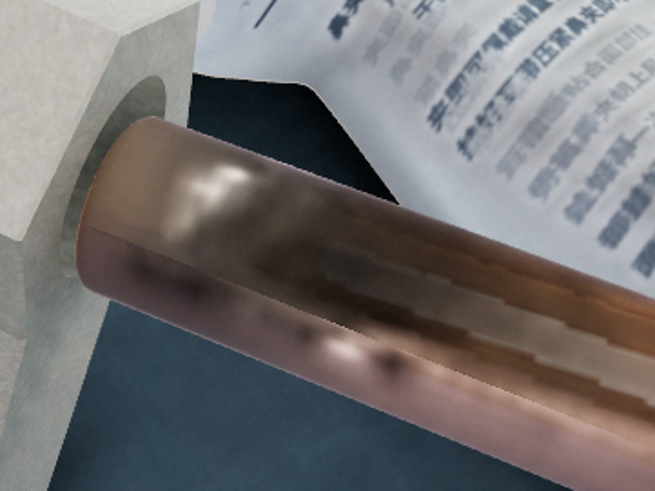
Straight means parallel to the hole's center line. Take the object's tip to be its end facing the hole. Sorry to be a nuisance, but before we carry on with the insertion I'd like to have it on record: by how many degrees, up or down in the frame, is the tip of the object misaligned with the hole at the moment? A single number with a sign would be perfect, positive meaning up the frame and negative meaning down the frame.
-3°
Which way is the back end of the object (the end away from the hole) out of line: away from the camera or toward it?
Toward it
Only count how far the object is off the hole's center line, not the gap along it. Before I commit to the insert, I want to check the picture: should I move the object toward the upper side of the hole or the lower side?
Move it toward the upper side in the picture.
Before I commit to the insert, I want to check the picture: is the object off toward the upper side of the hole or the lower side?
It's off toward the lower side in the picture.
